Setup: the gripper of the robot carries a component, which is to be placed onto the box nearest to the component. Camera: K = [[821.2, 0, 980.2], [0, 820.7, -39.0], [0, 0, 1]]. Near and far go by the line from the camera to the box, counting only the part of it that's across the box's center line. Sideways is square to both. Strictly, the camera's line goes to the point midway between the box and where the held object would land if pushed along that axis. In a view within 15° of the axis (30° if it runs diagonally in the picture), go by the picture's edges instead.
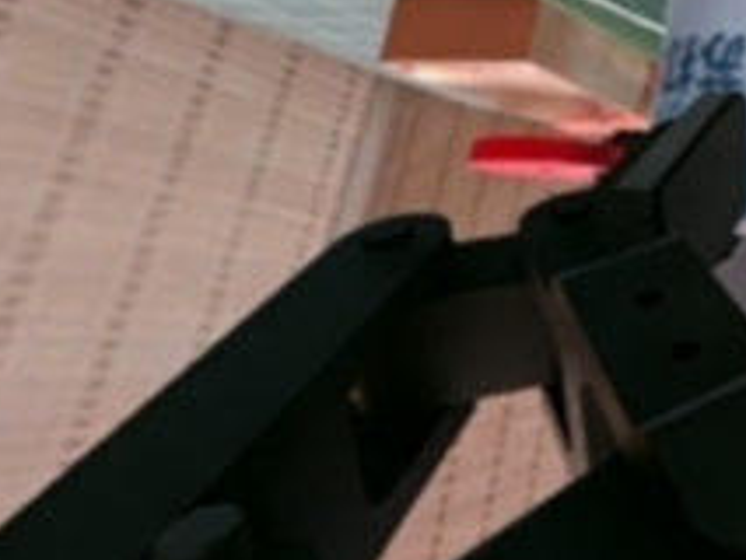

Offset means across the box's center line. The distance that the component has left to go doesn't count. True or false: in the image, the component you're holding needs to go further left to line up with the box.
True
